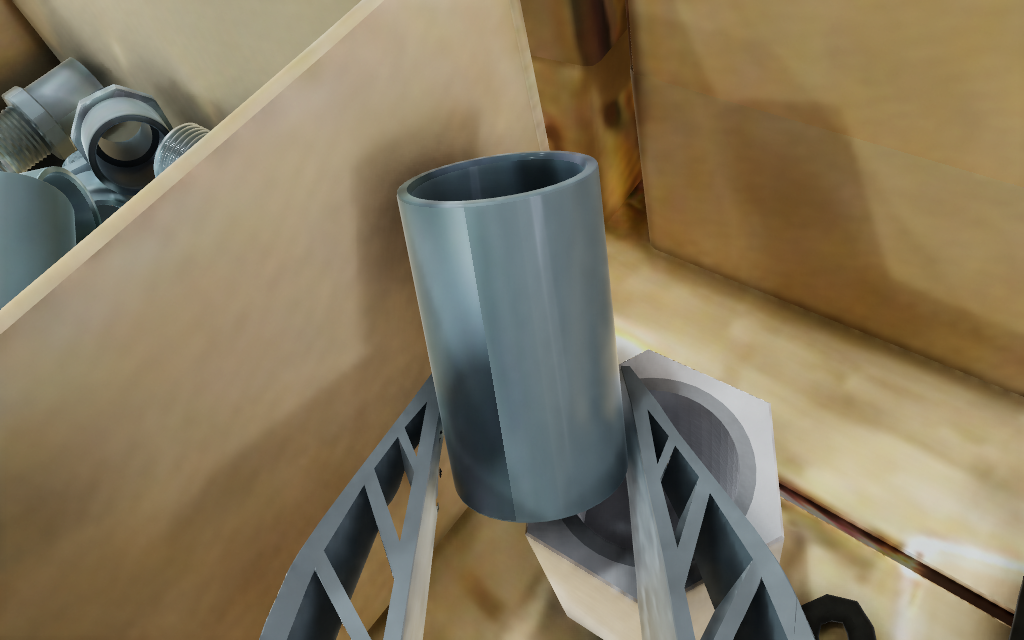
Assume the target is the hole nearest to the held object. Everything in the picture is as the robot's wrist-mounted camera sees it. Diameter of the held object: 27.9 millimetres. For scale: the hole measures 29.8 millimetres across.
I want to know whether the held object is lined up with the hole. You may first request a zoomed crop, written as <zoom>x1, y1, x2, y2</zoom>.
<zoom>300, 0, 920, 620</zoom>
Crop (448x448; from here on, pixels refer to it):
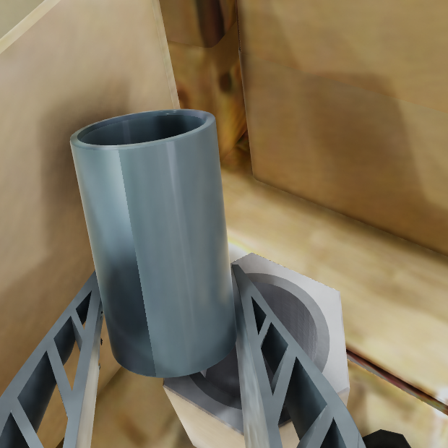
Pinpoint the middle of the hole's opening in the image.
[252, 337]
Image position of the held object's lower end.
[173, 339]
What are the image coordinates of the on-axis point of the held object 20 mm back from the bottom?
[161, 258]
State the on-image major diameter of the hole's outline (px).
128
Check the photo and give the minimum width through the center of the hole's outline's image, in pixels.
116
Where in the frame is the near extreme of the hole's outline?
[271, 397]
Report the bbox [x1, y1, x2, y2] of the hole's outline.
[190, 282, 317, 398]
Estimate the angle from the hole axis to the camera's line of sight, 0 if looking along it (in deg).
25
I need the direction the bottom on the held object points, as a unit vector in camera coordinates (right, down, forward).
[0.14, 0.91, 0.39]
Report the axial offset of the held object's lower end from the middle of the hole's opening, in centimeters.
1.16
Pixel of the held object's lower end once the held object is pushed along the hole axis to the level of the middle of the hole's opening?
[182, 359]
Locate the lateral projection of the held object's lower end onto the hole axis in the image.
[249, 315]
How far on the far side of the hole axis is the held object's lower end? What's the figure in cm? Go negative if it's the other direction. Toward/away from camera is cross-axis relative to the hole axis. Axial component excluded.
-0.10
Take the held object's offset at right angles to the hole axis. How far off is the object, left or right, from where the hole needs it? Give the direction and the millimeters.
17.5 mm left
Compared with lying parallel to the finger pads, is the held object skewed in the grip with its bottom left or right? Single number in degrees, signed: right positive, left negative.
9
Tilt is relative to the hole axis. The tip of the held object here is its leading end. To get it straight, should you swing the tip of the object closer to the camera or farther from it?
farther
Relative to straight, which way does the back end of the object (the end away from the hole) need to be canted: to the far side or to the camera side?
Camera side
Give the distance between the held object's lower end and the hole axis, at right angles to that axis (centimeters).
1.75
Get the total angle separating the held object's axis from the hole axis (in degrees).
32
